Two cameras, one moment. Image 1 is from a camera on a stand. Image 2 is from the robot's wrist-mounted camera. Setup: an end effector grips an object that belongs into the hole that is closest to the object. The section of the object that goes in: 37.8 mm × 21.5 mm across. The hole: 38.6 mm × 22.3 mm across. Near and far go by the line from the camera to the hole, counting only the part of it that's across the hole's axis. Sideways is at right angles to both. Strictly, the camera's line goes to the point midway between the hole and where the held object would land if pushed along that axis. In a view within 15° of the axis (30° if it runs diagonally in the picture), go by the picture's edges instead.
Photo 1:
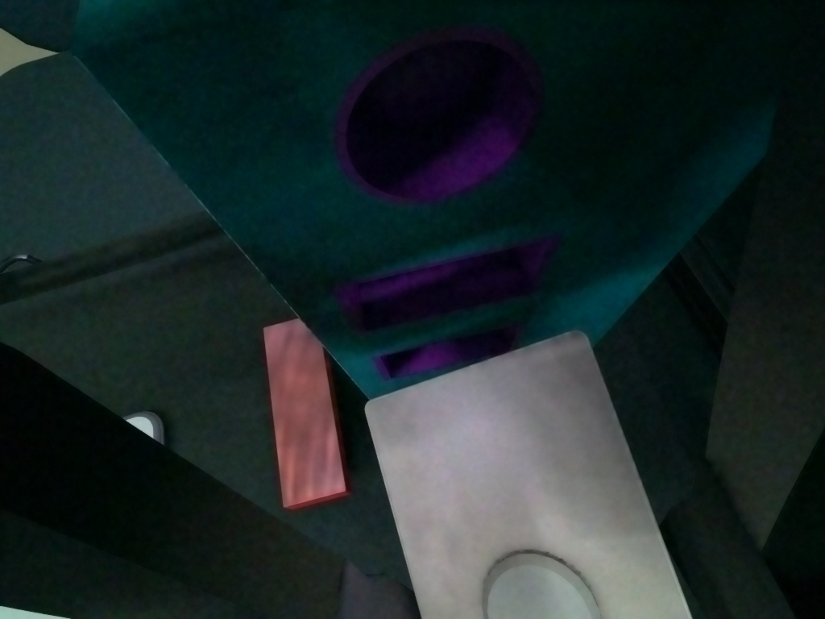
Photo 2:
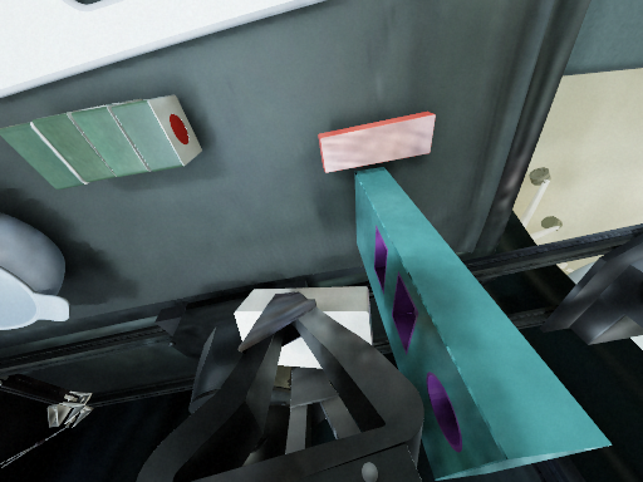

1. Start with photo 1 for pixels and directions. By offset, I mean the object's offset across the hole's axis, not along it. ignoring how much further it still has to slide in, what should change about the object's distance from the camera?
make it farther
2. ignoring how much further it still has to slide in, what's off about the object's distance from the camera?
it's too close
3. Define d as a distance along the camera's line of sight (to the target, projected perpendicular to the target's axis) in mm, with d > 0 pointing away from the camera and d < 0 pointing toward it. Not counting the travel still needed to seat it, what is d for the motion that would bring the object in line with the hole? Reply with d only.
4.1
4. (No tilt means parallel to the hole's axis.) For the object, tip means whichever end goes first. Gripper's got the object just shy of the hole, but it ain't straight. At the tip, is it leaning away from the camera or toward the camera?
Toward
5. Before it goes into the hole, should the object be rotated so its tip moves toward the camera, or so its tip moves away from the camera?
It should be rotated so its tip moves away from the camera.
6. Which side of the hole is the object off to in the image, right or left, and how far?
Right, 2.3 mm
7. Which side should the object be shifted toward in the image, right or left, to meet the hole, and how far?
Left, 2.3 mm
